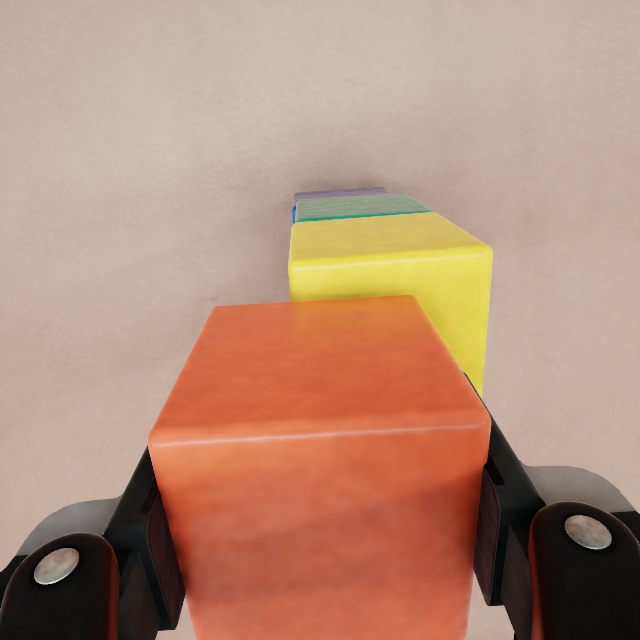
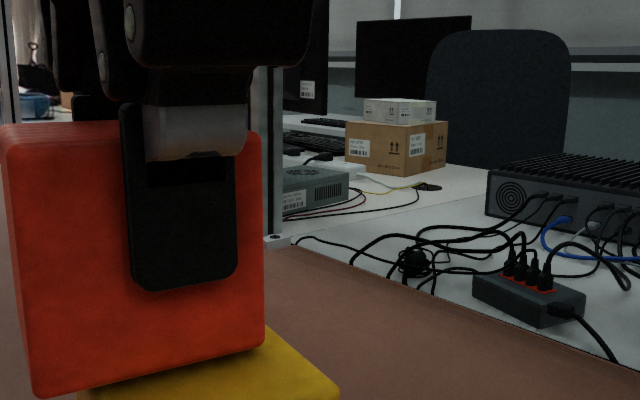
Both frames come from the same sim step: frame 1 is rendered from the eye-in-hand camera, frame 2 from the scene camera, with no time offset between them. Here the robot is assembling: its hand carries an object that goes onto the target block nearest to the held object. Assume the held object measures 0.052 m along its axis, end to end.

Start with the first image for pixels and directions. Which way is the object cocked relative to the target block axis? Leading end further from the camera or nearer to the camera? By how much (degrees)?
0°
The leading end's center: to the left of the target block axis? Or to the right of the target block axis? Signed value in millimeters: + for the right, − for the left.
-21
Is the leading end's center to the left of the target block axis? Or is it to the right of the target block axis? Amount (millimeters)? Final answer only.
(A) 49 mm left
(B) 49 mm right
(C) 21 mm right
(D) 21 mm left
D
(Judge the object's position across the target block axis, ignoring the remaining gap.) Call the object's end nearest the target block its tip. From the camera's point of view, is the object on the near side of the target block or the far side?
The far side.
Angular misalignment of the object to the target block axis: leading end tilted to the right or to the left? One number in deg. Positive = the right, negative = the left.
1
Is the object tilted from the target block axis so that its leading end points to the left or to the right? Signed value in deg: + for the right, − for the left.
1
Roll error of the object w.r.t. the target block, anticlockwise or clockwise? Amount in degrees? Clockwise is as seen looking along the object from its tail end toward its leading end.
1° clockwise
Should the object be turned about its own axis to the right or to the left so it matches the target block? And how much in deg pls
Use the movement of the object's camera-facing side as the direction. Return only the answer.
1° left
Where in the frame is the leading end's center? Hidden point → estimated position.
(319, 387)
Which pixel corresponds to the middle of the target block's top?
(392, 345)
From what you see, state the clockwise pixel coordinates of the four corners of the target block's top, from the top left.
(287, 263), (495, 247), (482, 416), (304, 430)
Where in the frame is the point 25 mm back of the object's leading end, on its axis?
(322, 449)
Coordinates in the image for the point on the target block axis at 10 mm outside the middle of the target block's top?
(400, 364)
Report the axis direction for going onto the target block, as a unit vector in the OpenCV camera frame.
[-0.04, -0.39, 0.92]
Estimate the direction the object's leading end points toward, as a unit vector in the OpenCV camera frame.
[-0.03, -0.40, 0.92]
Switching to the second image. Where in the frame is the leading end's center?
(135, 331)
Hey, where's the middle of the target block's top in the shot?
(199, 362)
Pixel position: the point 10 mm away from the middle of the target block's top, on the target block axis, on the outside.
(197, 322)
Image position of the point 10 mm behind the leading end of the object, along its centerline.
(133, 294)
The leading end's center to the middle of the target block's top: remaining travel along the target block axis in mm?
2 mm
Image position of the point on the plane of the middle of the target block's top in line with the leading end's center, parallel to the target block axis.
(136, 338)
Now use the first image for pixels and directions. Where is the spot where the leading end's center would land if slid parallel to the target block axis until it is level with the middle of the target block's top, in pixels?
(318, 383)
